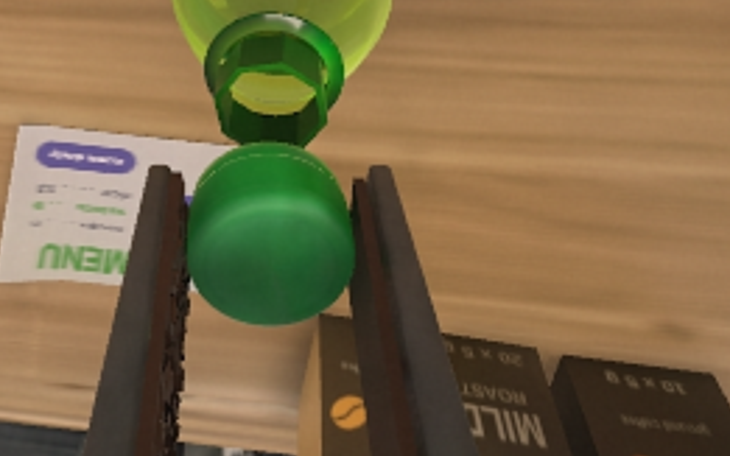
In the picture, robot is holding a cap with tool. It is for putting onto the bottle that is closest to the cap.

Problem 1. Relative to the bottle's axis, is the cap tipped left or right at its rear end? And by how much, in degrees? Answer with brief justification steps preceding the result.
Leading end at (267, 205)
10 mm back along its center line: (269, 244)
If it were straight, that would be at (264, 247)
The difference has a component of 4.9 px right
At about 5.61 px/mm, that's 4.9 / 5.61 = 0.9 mm
Its rear end leans asin(0.9 / 10) = 5° that way, so its leading end points left
Final answer: 5° right
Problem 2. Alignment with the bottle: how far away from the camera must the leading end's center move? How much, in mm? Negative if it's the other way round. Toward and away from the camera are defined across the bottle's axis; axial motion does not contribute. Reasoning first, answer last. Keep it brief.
Leading end at (267, 205), bottle at (270, 110)
Gap along the axis ≈ 18.0 mm
Pushed straight on, it lands at (272, 143)
Its miss has a component of 32.1 px away from the camera
Scale that way ≈ 3.74 px/mm
Offset = 32.1 / 3.74 = 8.6 mm
Final answer: -8.6
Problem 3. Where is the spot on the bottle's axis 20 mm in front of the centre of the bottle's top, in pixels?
(264, 178)
